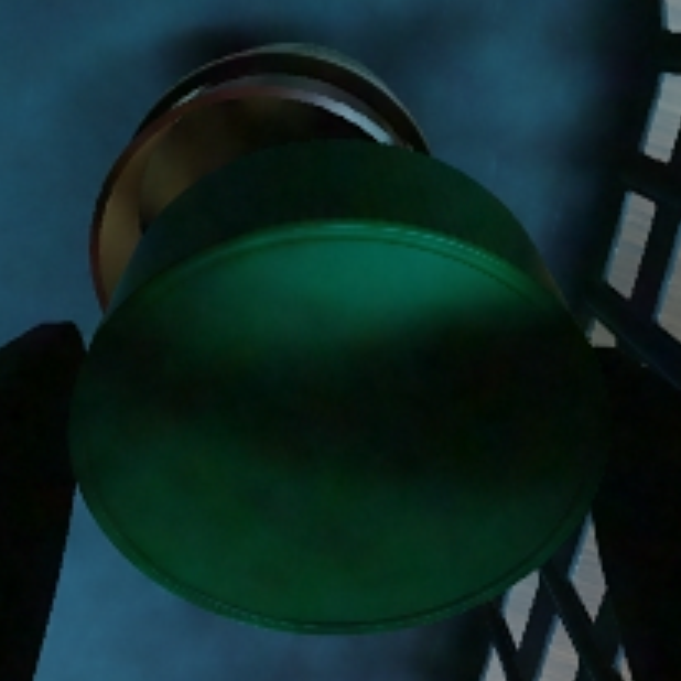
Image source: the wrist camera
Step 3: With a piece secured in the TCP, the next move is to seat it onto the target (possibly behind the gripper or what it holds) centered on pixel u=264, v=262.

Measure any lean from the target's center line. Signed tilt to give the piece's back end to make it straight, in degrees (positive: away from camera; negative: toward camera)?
-10°
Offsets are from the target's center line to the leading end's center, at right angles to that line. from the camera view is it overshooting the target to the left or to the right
to the right
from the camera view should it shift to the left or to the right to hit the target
to the left
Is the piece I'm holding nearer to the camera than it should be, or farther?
It's farther than it should be.
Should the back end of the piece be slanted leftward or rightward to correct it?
It should be slanted leftward.
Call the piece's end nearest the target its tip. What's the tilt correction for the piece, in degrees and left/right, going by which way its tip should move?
3° right
